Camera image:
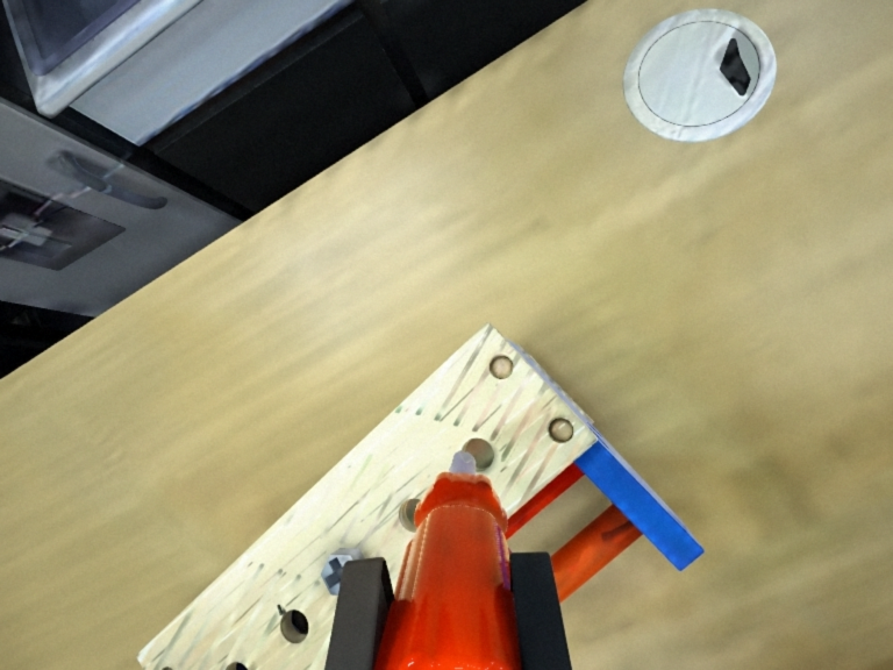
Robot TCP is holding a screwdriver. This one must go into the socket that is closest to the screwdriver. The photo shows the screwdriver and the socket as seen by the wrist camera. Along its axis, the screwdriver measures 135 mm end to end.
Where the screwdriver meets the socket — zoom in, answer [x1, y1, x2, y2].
[400, 390, 520, 510]
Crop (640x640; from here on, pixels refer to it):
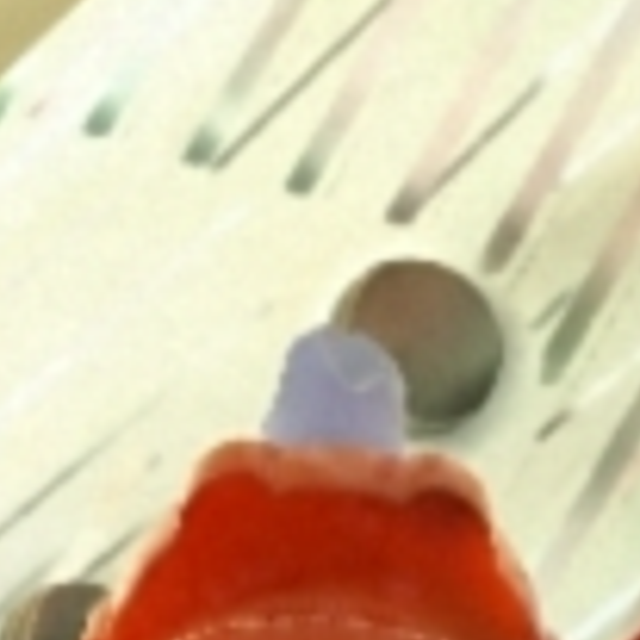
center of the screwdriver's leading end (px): [334, 353]
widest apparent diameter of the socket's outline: 181 px
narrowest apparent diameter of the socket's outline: 171 px
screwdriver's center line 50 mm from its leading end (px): [329, 614]
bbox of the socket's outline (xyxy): [325, 258, 499, 436]
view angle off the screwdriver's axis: 16°
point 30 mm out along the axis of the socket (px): [329, 394]
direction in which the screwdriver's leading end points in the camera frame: [0.04, -0.05, 1.00]
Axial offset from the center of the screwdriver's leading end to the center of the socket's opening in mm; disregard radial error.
Can't tell exactly from nearly end-on: about 11 to 35 mm. A side view would help.
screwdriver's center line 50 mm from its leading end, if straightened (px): [132, 458]
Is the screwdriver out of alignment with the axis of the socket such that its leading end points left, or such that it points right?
left
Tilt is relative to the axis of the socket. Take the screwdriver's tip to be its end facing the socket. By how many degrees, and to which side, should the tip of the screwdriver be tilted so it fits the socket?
13° to the right
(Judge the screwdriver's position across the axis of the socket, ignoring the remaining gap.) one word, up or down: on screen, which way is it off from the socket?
up
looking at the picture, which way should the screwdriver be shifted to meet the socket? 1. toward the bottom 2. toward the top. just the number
1
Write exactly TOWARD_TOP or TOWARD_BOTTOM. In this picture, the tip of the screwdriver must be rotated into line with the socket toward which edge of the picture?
TOWARD_BOTTOM
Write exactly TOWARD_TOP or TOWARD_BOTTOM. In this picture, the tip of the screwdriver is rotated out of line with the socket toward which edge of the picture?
TOWARD_TOP
